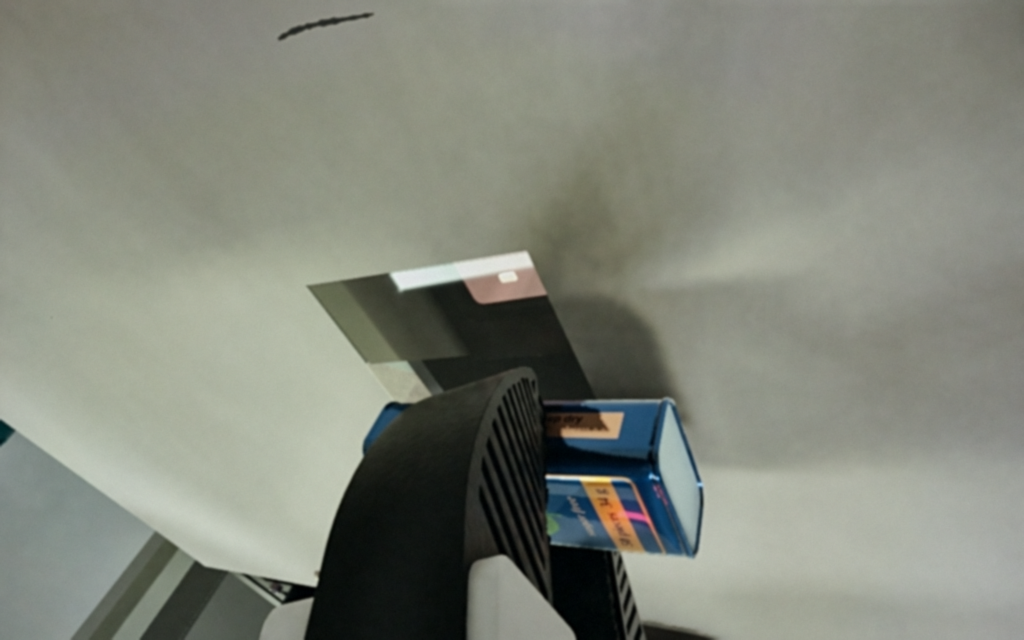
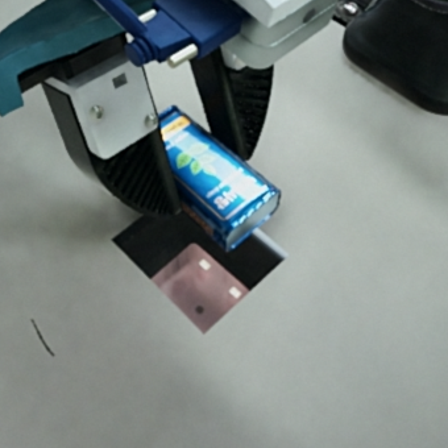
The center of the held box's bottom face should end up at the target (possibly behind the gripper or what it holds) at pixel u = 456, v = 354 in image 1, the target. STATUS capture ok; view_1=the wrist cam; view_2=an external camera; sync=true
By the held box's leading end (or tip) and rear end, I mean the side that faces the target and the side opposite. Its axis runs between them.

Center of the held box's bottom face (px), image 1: (540, 439)
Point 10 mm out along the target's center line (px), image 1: (442, 381)
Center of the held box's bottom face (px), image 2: (199, 185)
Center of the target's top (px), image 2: (199, 247)
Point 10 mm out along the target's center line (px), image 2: (199, 237)
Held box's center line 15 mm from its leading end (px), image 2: (199, 168)
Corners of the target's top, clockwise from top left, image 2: (109, 240), (195, 174), (290, 255), (204, 335)
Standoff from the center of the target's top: 12.9 mm
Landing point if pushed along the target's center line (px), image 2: (199, 198)
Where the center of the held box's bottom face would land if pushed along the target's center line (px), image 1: (552, 402)

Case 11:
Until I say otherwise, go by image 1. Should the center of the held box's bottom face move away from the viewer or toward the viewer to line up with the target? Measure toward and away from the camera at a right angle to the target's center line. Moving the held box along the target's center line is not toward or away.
Toward

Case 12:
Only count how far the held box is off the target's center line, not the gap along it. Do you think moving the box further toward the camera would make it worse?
No

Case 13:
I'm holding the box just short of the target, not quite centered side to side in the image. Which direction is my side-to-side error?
Rightward.

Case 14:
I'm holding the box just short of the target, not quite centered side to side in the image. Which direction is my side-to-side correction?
Leftward.

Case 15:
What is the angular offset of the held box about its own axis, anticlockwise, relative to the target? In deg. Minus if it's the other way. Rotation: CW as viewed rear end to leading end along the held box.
0

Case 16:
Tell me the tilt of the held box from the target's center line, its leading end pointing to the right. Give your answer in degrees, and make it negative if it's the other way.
0
